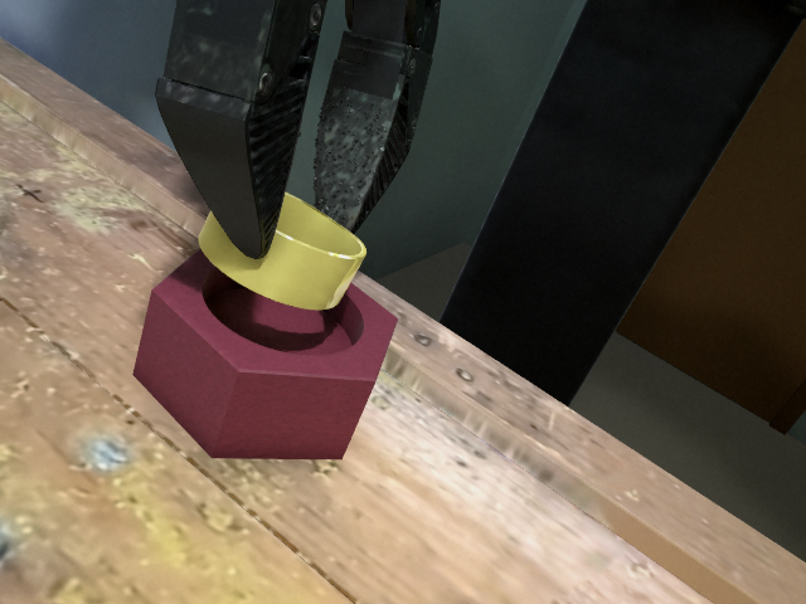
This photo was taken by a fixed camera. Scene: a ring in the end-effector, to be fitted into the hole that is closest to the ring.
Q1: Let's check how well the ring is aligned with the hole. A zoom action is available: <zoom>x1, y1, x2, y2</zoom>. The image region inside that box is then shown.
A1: <zoom>110, 90, 460, 440</zoom>
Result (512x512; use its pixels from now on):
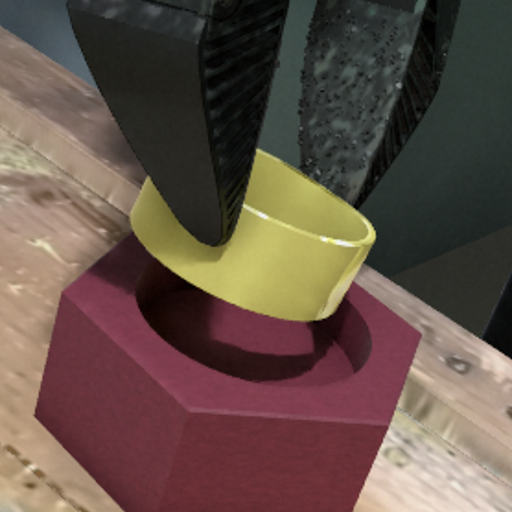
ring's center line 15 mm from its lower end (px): [264, 205]
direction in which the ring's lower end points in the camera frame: [-0.49, 0.82, 0.30]
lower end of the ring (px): [236, 260]

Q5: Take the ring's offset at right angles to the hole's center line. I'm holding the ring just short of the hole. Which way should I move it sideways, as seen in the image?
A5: Right.

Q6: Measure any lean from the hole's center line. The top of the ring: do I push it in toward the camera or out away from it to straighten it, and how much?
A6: In toward the camera, 8 degrees

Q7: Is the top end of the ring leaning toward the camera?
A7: No

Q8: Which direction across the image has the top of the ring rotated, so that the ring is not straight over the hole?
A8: Right

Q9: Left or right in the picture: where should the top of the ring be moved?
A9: Left
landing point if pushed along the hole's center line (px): [225, 296]

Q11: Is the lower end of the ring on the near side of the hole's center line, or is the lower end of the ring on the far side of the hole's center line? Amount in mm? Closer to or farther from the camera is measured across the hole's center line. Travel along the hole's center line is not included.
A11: 2.5 mm to the far side

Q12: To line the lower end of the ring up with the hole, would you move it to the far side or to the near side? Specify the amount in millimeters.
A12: 2.5 mm to the near side
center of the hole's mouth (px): [258, 312]
